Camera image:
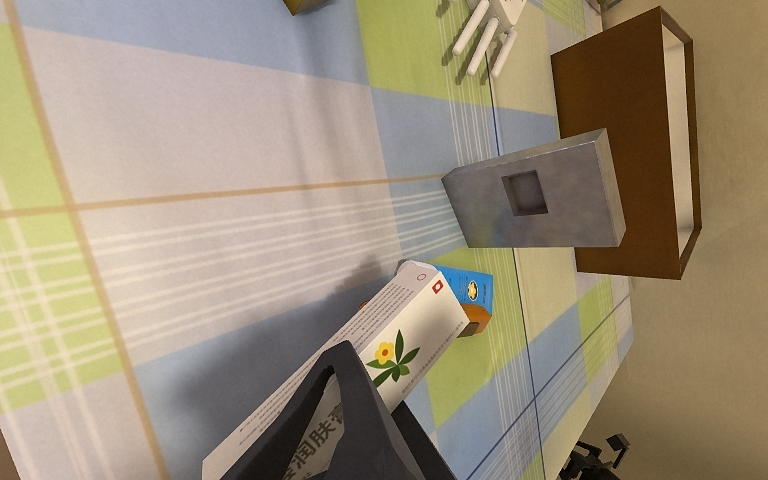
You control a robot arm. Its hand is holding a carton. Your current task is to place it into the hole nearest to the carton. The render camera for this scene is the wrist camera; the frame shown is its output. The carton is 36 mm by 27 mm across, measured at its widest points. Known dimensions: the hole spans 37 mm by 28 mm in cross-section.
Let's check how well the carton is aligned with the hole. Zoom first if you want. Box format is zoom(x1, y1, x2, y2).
zoom(230, 30, 680, 480)
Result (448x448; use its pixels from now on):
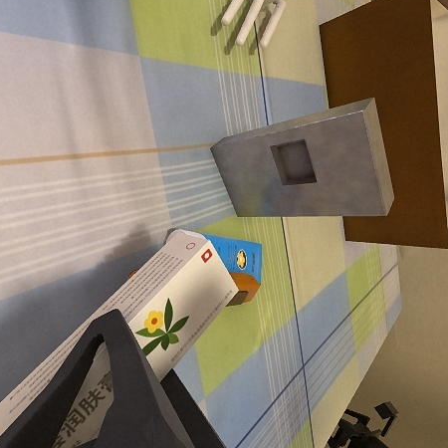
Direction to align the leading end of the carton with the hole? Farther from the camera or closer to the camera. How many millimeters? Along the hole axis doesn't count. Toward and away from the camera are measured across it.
farther, 6 mm
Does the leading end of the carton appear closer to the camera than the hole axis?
yes
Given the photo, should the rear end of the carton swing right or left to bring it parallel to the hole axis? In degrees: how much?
right, 1°
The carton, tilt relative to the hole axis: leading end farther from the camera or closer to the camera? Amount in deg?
closer, 12°
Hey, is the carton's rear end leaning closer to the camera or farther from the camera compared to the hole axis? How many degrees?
farther, 12°
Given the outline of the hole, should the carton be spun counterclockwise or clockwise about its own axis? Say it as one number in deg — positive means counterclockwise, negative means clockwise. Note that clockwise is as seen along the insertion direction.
0
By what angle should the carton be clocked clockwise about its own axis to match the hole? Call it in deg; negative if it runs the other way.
0
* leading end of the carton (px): (207, 260)
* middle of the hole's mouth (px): (292, 164)
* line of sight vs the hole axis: 33°
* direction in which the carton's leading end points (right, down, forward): [0.70, -0.61, 0.36]
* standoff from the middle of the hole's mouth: 127 mm
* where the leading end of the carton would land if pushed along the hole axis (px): (297, 159)
